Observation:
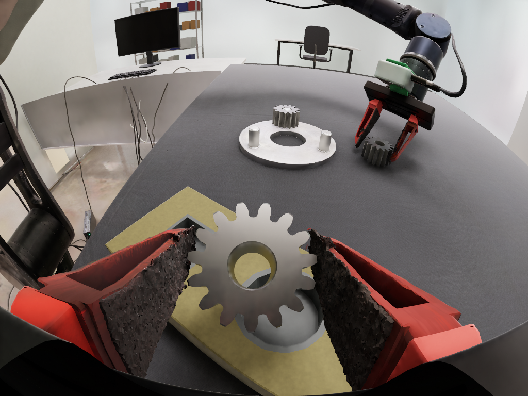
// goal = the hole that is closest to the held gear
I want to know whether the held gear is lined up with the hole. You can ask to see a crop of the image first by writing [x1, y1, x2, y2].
[130, 146, 380, 396]
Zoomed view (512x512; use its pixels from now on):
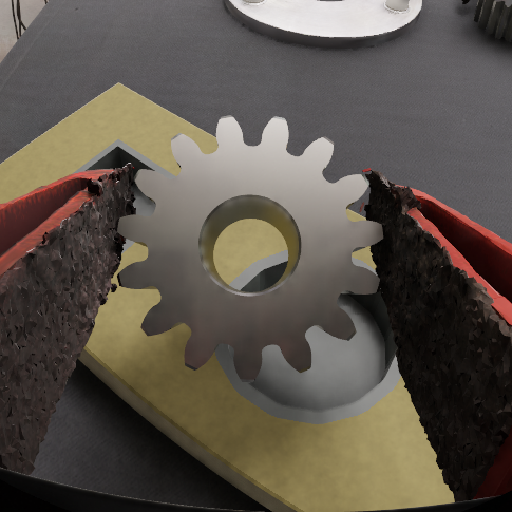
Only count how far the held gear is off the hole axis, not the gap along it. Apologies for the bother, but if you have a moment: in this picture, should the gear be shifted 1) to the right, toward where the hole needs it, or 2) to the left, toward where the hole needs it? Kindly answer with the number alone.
1
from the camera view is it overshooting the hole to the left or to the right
to the left
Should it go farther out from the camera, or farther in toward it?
Farther out from the camera, 2.5 mm.
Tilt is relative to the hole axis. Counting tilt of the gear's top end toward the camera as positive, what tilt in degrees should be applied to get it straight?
-29°
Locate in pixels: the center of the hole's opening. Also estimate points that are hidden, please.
[313, 328]
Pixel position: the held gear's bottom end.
[250, 255]
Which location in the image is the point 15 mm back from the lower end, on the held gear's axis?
[250, 249]
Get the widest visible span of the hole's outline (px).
171
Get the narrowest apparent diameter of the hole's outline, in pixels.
150
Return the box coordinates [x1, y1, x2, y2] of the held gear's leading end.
[147, 155, 354, 359]
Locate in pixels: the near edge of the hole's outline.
[306, 410]
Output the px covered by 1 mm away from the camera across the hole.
3.4
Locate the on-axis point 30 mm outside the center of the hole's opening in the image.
[327, 270]
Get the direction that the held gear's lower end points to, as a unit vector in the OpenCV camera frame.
[-0.04, 0.35, 0.94]
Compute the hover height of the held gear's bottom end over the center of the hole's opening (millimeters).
36.4
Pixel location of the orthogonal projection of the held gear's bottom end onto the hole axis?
[331, 253]
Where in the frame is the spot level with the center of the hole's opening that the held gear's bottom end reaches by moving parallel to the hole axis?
[251, 330]
